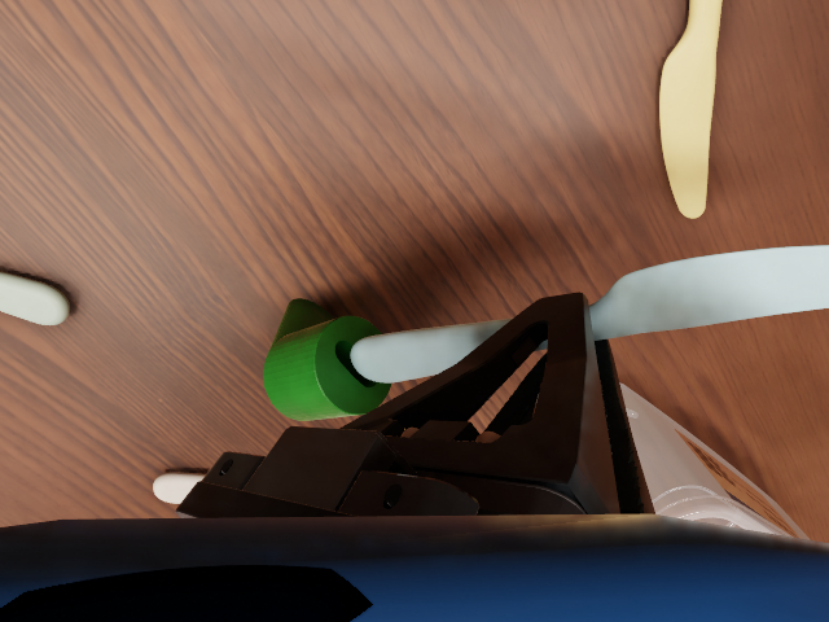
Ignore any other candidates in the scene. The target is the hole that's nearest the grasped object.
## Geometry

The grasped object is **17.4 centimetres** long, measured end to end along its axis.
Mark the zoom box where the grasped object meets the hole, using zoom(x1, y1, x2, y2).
zoom(270, 270, 480, 480)
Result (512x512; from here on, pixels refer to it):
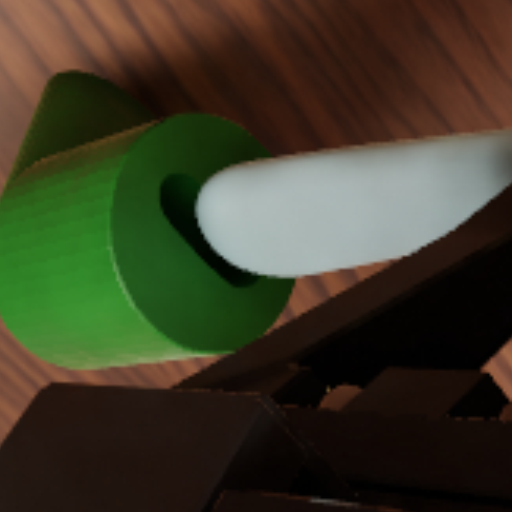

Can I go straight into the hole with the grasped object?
Not yet. Tilt the grasped object's tail end 2 degrees up in the image and 10 degrees closer to the camera, pivoting on its leading end. Then slide it straight in.

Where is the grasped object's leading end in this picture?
(210, 230)

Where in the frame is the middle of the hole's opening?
(211, 231)

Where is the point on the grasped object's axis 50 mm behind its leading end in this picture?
(480, 185)

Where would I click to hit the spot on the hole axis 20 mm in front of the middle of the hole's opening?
(293, 212)

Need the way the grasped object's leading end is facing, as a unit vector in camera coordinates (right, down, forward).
[-0.81, 0.18, 0.56]

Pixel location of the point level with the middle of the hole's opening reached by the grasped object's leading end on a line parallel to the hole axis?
(210, 230)
